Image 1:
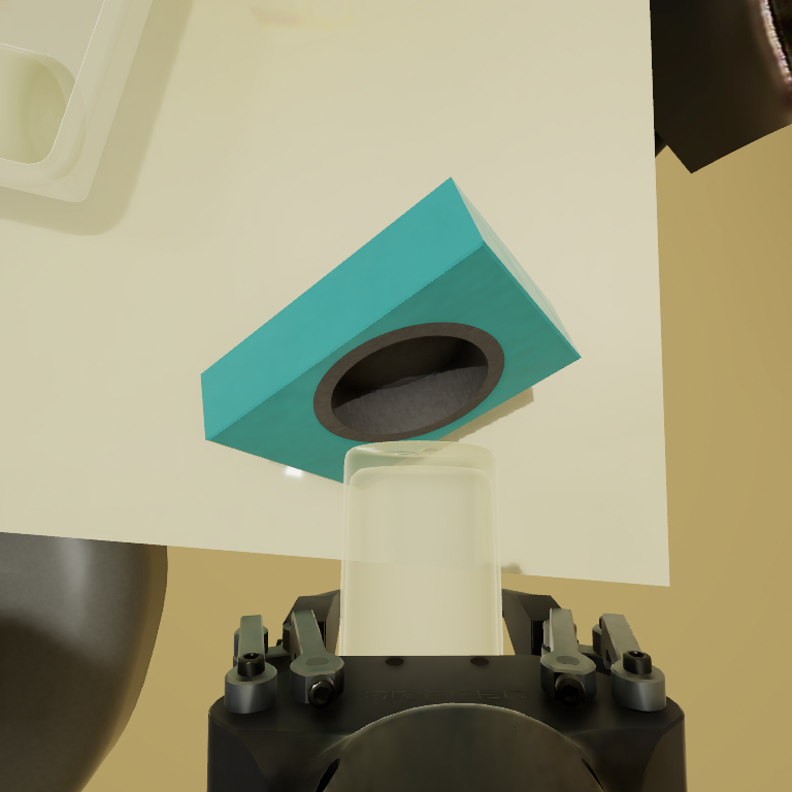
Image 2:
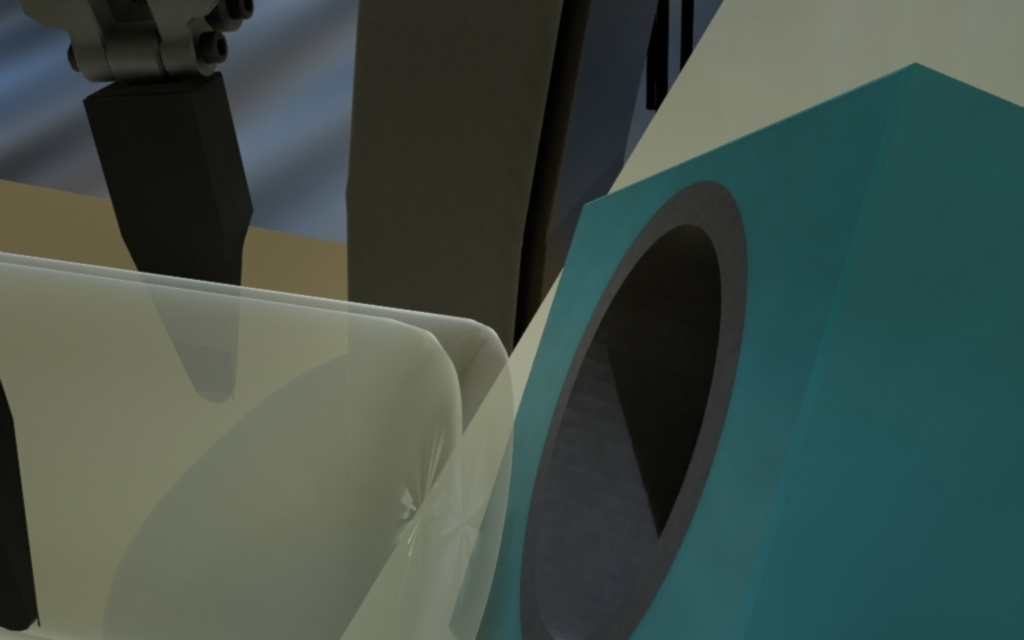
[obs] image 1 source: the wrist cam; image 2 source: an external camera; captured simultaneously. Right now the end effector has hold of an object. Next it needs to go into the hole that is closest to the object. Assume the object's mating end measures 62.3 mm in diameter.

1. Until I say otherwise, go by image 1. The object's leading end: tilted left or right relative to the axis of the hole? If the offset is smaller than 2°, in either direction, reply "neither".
Right
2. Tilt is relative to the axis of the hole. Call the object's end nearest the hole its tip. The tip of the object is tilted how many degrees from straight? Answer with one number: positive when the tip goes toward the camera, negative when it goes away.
+18.9°
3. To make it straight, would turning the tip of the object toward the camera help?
No
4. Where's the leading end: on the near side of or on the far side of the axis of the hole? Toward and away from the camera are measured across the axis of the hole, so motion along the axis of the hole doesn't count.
Far side
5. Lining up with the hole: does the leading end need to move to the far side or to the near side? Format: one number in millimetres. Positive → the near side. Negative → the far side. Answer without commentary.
24.6
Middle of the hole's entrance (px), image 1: [411, 390]
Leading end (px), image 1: [420, 449]
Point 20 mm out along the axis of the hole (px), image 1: [425, 433]
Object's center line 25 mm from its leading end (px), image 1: [420, 511]
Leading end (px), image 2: [471, 523]
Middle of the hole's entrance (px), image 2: [617, 427]
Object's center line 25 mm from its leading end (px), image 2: [319, 496]
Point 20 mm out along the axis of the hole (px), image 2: [490, 385]
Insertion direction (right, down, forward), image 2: [0.93, 0.32, 0.19]
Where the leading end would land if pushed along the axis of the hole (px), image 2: [551, 547]
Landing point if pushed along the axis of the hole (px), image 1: [411, 422]
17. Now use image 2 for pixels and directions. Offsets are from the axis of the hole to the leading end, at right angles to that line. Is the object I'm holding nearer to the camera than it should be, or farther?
It's farther than it should be.
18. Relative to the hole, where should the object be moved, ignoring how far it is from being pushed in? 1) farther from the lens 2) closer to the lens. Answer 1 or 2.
2
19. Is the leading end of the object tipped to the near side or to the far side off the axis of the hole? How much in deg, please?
24.5° to the near side
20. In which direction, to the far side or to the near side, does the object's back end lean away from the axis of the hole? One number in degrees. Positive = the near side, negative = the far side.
-24.5
